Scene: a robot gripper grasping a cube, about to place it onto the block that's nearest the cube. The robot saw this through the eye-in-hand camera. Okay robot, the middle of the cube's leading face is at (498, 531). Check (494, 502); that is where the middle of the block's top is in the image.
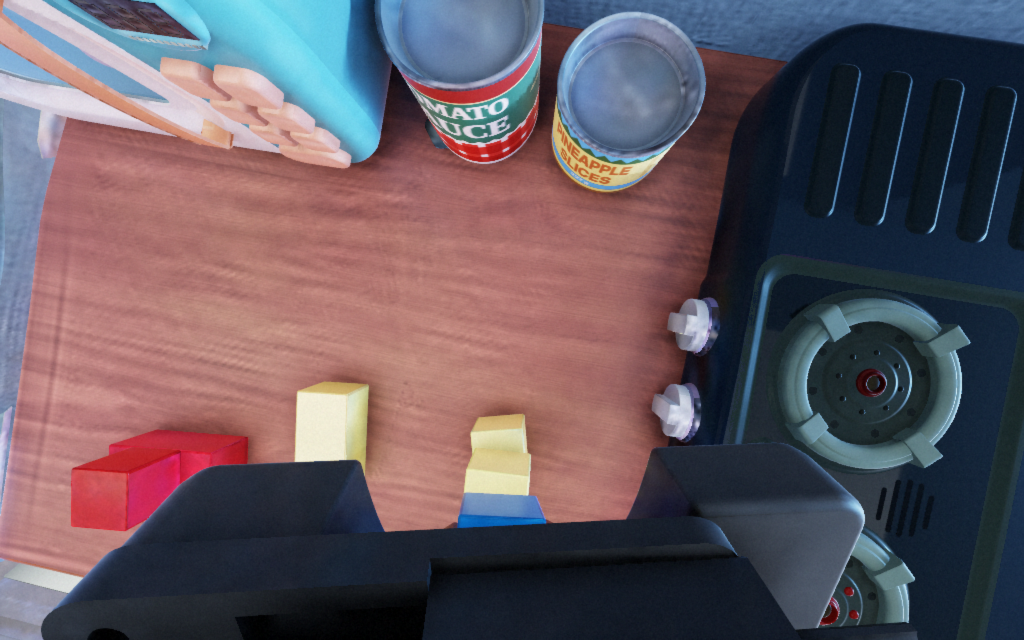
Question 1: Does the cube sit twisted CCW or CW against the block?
It sits twisted 1.5° CCW.
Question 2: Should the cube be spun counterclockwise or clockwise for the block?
Clockwise
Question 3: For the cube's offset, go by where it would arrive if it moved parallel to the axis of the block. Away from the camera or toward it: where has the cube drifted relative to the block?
Toward it
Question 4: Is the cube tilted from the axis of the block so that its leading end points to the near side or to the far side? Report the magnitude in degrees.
12.3° to the far side
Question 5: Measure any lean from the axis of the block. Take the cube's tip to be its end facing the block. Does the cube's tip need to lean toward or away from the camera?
It needs to lean toward the camera.
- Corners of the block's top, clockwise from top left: (464, 468), (530, 475), (524, 537), (459, 529)
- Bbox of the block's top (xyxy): [459, 468, 530, 537]
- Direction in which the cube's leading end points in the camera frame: [-0.06, 0.17, 0.98]
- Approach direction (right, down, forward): [0.05, -0.03, 1.00]
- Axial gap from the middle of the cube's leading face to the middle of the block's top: 29 mm
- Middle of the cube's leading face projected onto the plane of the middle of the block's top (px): (503, 496)
